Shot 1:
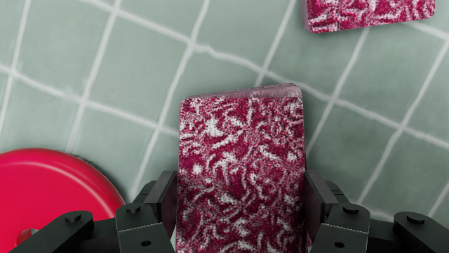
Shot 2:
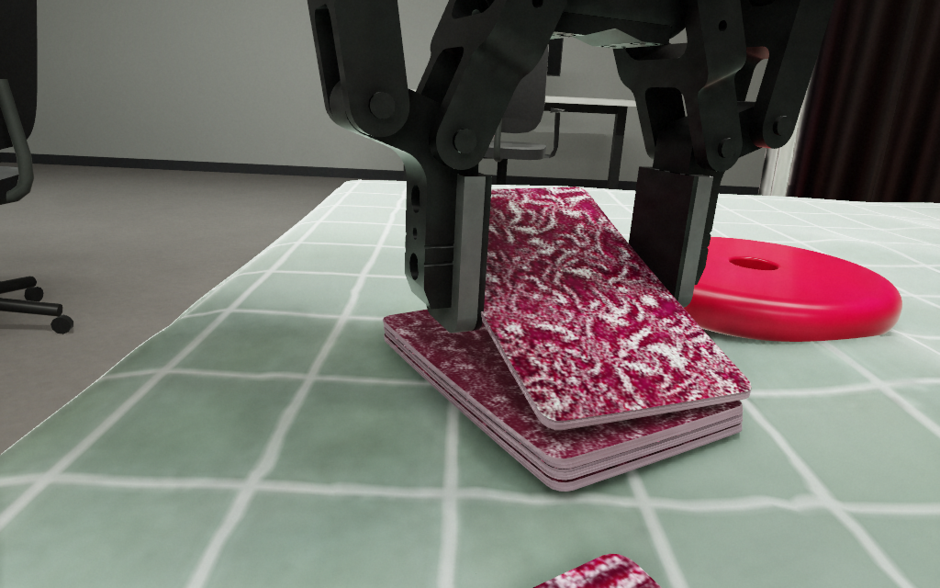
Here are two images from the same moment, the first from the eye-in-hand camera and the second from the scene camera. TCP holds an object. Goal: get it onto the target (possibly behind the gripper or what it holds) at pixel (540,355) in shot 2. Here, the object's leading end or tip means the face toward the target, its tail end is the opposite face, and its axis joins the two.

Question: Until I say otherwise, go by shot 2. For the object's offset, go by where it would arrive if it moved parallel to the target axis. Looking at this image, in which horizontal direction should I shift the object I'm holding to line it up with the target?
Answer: To the left.
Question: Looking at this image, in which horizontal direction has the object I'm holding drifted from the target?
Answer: To the right.
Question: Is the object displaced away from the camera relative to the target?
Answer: Yes
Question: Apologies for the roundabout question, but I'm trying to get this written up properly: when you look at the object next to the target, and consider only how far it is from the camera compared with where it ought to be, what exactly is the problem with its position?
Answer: It's too far from the camera
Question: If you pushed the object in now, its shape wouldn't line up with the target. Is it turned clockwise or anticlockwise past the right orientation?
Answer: It's turned clockwise past it.
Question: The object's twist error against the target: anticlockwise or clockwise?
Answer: The twist error is clockwise.
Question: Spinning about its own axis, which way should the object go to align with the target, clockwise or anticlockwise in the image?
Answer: It should go anticlockwise.
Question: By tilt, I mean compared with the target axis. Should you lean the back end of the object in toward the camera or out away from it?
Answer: away
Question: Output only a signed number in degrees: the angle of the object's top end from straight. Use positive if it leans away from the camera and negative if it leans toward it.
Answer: -18
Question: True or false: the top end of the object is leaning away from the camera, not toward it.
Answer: False
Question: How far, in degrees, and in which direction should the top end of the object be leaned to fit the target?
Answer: 13° to the left
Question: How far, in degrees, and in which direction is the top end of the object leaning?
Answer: 13° to the right
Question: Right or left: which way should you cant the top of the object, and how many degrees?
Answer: Left, 13 degrees
